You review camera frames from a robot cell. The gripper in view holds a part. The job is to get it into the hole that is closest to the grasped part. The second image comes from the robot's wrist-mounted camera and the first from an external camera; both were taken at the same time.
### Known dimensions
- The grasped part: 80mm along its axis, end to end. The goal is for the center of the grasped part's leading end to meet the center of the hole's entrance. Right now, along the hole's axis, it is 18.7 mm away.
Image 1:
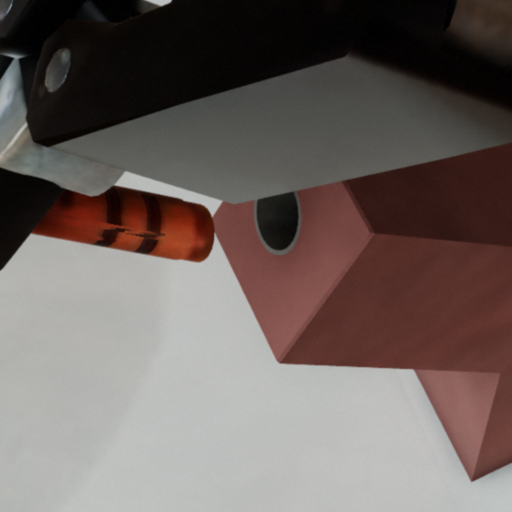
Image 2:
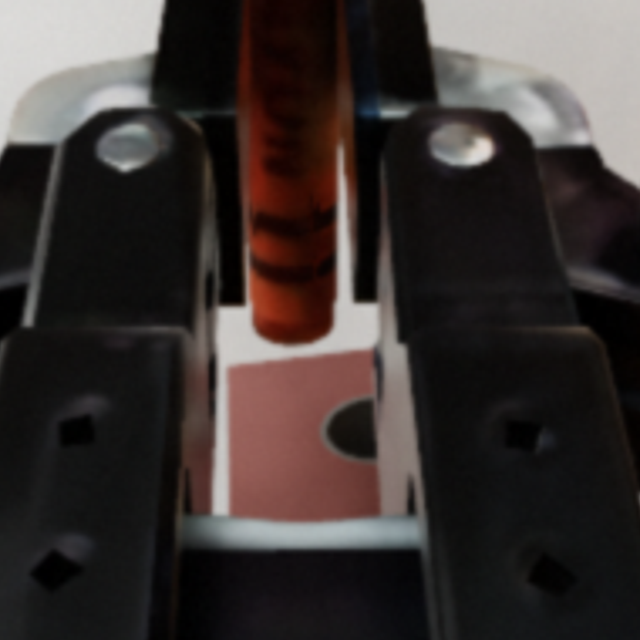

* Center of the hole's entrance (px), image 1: (277,213)
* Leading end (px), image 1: (202,233)
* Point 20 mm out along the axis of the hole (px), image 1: (171,202)
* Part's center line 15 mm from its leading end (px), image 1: (112,216)
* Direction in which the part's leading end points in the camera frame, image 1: [0.86, 0.15, 0.48]
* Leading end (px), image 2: (293,326)
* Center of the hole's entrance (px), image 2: (377,427)
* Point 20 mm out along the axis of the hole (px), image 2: (360,298)
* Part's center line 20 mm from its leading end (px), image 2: (292,183)
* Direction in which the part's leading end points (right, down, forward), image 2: [0.02, 0.89, 0.45]
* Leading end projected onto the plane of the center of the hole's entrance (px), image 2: (312,446)
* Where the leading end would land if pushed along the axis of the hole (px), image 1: (302,242)
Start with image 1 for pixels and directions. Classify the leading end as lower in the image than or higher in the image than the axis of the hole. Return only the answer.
Lower
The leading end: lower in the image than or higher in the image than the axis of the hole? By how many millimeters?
4.2 mm lower
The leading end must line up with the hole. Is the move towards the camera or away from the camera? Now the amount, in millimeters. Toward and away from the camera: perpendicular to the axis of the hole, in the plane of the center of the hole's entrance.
7.3 mm away
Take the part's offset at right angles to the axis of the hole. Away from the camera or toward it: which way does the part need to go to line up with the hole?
away
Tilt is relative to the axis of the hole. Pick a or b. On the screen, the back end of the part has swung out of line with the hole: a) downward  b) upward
b
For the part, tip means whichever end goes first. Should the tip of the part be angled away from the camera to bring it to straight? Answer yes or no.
yes
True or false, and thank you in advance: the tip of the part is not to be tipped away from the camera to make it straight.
False
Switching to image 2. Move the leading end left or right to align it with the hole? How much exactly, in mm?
8.2 mm right
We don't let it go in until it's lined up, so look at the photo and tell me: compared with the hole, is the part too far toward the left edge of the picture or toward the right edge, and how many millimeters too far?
Toward the left edge, 8.2 mm
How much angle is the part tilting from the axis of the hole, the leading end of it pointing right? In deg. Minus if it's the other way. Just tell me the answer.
-7
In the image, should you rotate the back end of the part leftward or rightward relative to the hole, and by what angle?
Leftward, 7°
